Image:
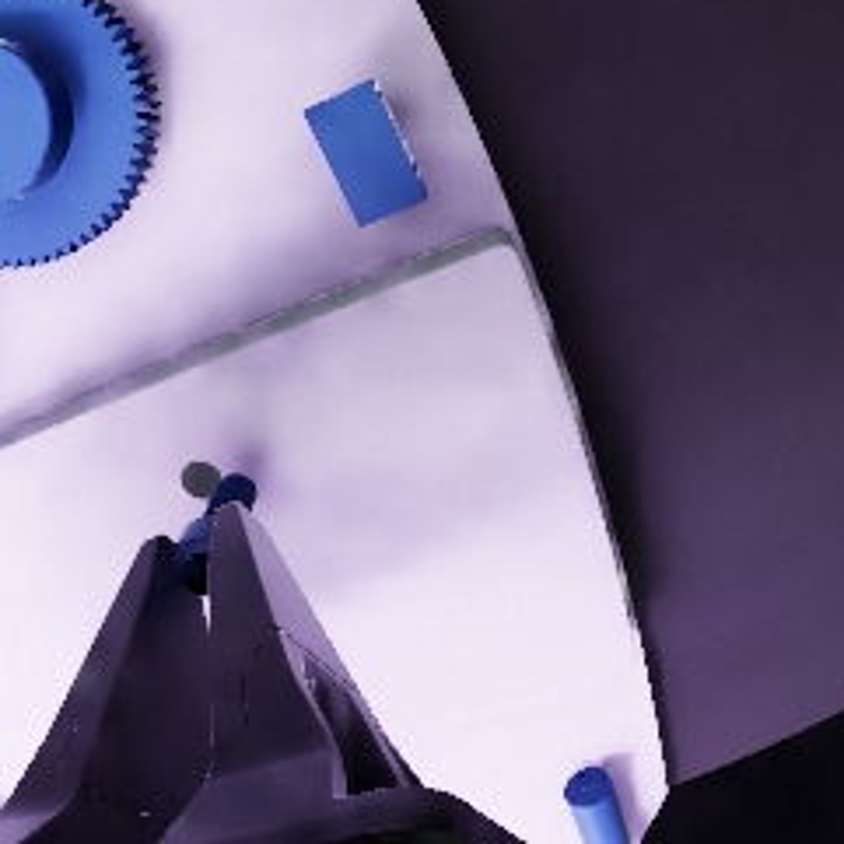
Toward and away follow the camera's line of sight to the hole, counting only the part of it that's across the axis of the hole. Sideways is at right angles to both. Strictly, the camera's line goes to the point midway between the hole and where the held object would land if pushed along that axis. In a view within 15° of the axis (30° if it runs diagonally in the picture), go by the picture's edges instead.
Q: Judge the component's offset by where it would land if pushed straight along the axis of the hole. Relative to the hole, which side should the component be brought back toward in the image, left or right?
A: Left
